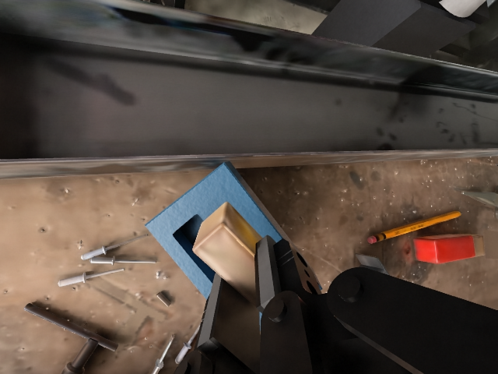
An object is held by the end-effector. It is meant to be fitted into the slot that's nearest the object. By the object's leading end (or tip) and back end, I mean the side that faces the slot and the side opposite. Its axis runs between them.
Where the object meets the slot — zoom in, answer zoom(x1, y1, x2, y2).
zoom(180, 64, 490, 374)
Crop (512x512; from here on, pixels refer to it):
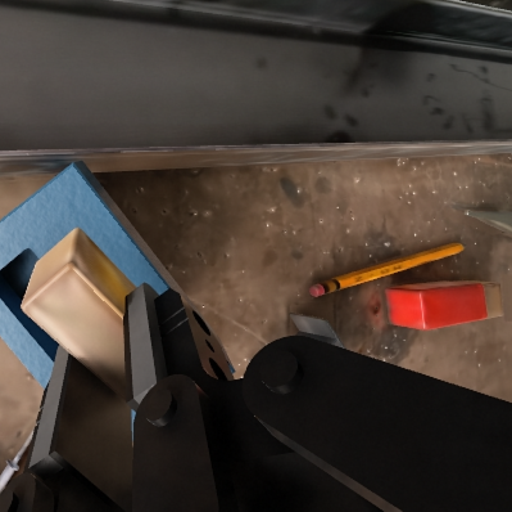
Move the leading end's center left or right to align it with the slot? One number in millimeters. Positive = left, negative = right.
19.2
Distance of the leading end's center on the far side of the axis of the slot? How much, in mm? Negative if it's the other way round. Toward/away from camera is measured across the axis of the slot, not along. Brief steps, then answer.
Leading end at [124, 313], slot at [60, 329]
Gap along the axis ≈ 27.8 mm
Pushed straight in, it lands at [125, 281]
Its miss has a component of 61.3 px towards the camera
Scale that way ≈ 2.62 px/mm
Offset = 61.3 / 2.62 = 23.4 mm
So: -23.4
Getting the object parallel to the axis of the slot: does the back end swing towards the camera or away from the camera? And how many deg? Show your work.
If it were straight, the object would be seen about 23° from end-on
It's seen about 35° from end-on
Its back end leans 35 - 23 = 12° away from the camera, so its leading end points towards the camera
So: 12° towards
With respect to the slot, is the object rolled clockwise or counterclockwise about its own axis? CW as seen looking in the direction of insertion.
counterclockwise
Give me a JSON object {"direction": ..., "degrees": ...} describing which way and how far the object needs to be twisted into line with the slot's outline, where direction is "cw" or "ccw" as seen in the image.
{"direction": "cw", "degrees": 2}
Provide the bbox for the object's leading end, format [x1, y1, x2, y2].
[32, 224, 207, 388]
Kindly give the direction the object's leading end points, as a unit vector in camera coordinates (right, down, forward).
[-0.02, -0.34, 0.94]
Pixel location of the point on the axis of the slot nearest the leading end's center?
[44, 371]
